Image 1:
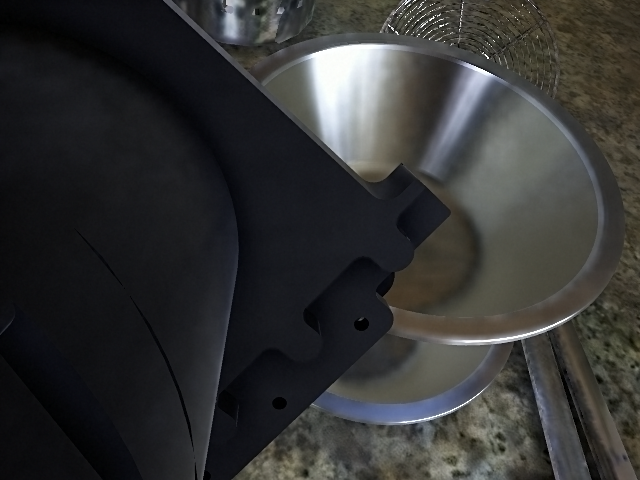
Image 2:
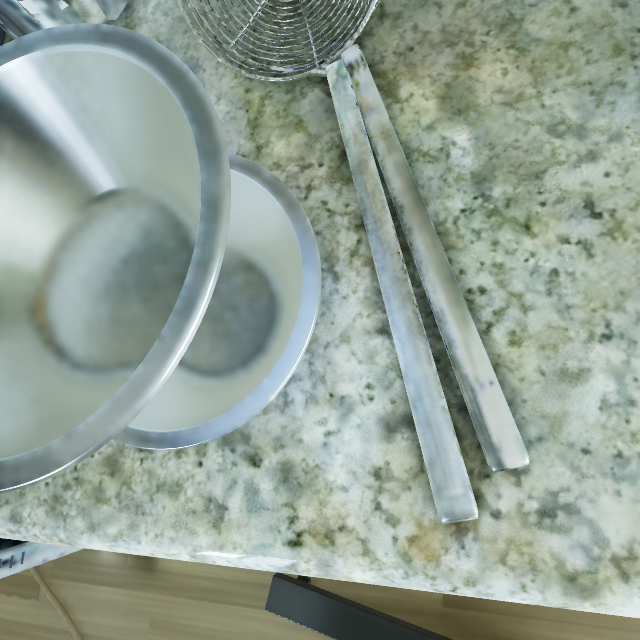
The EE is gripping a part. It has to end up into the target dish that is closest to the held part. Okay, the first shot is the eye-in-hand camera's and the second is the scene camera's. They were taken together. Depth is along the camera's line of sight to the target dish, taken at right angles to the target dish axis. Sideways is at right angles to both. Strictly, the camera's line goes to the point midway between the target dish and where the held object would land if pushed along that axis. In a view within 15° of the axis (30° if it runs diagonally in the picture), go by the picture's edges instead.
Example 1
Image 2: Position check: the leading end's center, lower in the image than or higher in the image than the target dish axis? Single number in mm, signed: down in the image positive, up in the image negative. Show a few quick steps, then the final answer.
Leading end at (120, 283), target dish at (170, 289)
Gap along the axis ≈ 32.2 mm
Pushed straight in, it lands at (168, 303)
Its miss has a component of 13.4 px down in the image
Scale that way ≈ 2.21 px/mm
Offset = 13.4 / 2.21 = 6.1 mm
So: 6.1

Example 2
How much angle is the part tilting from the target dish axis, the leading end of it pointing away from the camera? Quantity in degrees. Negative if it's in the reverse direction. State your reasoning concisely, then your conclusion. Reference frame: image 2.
Leading end at (120, 283)
30 mm back along its center line: (57, 256)
If it were straight, that would be at (59, 256)
The difference has a component of 1.9 px away from the camera
At about 2.36 px/mm, that's 1.9 / 2.36 = 0.8 mm
Its tail end leans asin(0.8 / 30) = 2° that way, so its leading end points towards the camera
So: -2
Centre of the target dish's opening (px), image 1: (371, 269)
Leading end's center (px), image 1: (387, 239)
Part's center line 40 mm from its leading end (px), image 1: (415, 170)
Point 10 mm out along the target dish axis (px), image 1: (377, 257)
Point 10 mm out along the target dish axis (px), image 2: (157, 283)
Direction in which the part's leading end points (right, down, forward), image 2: [0.28, 0.21, 0.94]
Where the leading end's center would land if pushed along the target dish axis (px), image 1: (368, 281)

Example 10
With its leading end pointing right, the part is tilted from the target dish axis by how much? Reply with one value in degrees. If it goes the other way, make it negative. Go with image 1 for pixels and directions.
2

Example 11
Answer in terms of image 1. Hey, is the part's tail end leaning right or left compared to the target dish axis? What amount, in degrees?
Left, 2°
